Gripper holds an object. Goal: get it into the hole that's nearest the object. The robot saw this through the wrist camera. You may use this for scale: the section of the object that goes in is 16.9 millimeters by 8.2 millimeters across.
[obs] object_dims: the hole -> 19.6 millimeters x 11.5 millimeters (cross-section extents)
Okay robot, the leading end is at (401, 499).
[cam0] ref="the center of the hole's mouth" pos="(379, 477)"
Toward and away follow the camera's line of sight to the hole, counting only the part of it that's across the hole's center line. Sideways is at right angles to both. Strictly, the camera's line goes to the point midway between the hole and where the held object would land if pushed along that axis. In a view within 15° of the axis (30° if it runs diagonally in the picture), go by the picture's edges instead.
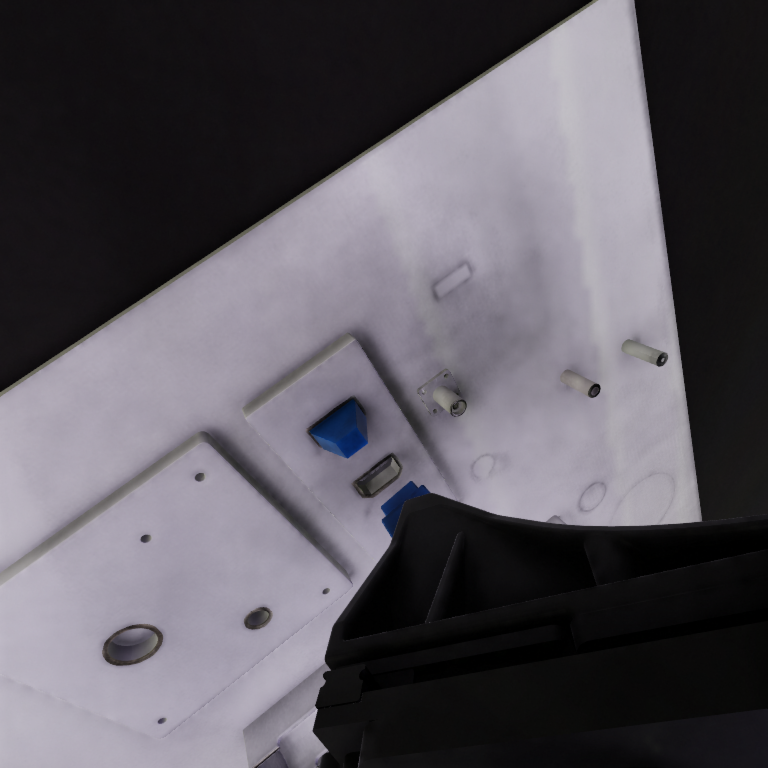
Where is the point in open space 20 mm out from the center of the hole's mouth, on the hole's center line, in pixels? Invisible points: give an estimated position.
(399, 504)

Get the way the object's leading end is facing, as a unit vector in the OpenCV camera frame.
[-0.30, -0.22, 0.93]

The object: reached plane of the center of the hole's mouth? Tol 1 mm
No

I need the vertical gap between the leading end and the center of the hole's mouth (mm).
18 mm

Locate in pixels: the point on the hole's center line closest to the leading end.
(397, 501)

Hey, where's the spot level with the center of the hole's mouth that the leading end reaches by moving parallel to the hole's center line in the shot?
(383, 476)

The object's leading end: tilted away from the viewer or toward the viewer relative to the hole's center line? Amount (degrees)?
Away, 13°

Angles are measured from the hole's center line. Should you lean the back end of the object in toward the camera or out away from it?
away

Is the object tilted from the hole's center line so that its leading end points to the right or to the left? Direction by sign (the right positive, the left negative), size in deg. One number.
0
